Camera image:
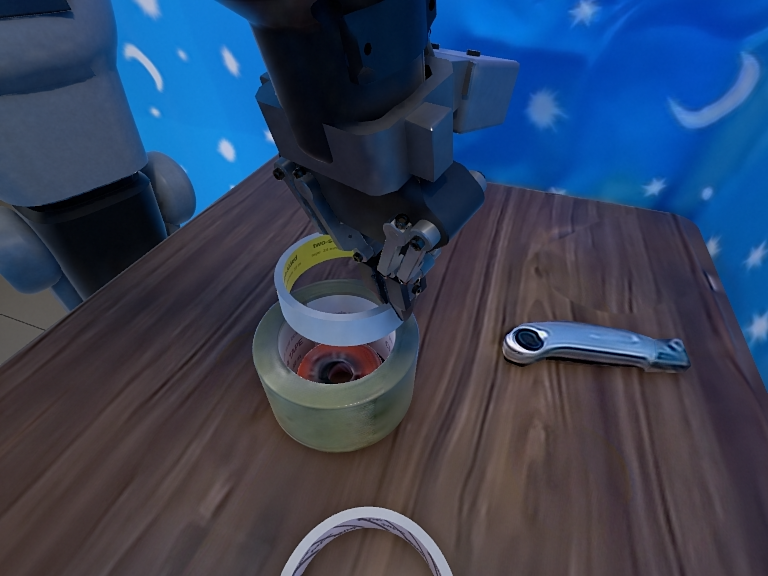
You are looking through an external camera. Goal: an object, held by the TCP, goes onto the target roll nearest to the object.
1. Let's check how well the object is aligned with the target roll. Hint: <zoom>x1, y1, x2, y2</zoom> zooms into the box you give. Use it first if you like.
<zoom>170, 130, 510, 470</zoom>
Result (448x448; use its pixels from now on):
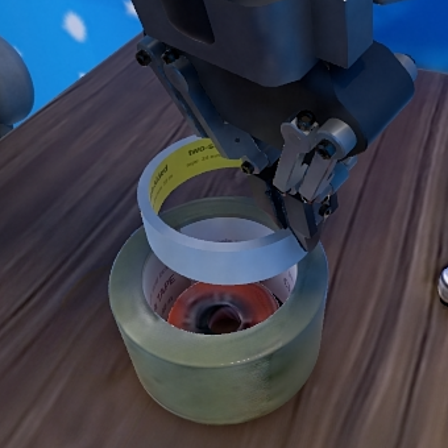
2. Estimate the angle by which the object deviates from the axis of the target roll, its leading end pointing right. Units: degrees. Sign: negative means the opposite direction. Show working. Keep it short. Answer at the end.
Leading end at [234, 215]
20 mm back along its center line: [232, 187]
If it were straight, that would be at [232, 187]
The difference has a component of 0.0 px right
At about 1.94 px/mm, that's 0.0 / 1.94 = 0.0 mm
Its rear end leans asin(0.0 / 20) = 0° that way
Answer: 0
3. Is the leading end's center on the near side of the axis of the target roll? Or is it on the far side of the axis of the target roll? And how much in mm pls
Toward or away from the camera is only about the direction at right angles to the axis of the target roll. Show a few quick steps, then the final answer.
Leading end at [234, 215], target roll at [220, 266]
Gap along the axis ≈ 15.9 mm
Pushed straight on, it lands at [235, 235]
Its miss has a component of 29.8 px to the far side
Scale that way ≈ 1.36 px/mm
Offset = 29.8 / 1.36 = 21.9 mm
Answer: 21.9 mm to the far side
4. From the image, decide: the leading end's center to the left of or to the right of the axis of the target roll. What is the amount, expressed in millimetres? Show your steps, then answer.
Leading end at [234, 215], target roll at [220, 266]
Gap along the axis ≈ 15.9 mm
Pushed straight on, it lands at [235, 235]
Its miss has a component of 18.4 px right
Scale that way ≈ 1.83 px/mm
Offset = 18.4 / 1.83 = 10.1 mm
Answer: 10.1 mm right
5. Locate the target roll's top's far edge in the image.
[214, 194]
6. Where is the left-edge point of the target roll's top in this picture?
[109, 278]
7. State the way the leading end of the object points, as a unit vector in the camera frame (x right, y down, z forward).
[-0.01, 0.72, 0.69]
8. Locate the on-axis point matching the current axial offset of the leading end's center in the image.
[218, 246]
